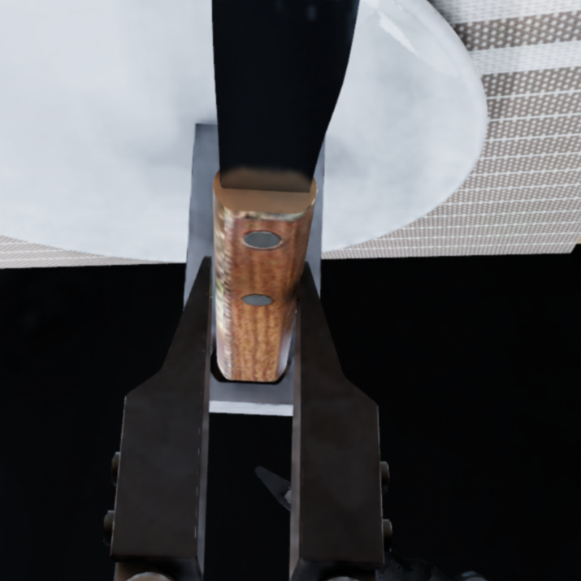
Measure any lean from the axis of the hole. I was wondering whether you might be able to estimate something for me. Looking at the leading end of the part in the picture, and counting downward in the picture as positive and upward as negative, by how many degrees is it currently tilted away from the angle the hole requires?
+6.6°
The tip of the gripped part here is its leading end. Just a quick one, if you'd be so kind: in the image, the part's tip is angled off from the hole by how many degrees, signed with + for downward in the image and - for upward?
+6.6°
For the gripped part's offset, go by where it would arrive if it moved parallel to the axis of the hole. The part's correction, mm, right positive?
-0.6 mm
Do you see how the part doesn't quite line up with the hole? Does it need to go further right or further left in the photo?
It needs to go further left.
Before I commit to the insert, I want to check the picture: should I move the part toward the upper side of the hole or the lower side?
Move it toward the upper side in the picture.
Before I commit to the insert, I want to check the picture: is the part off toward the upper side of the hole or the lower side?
It's off toward the lower side in the picture.
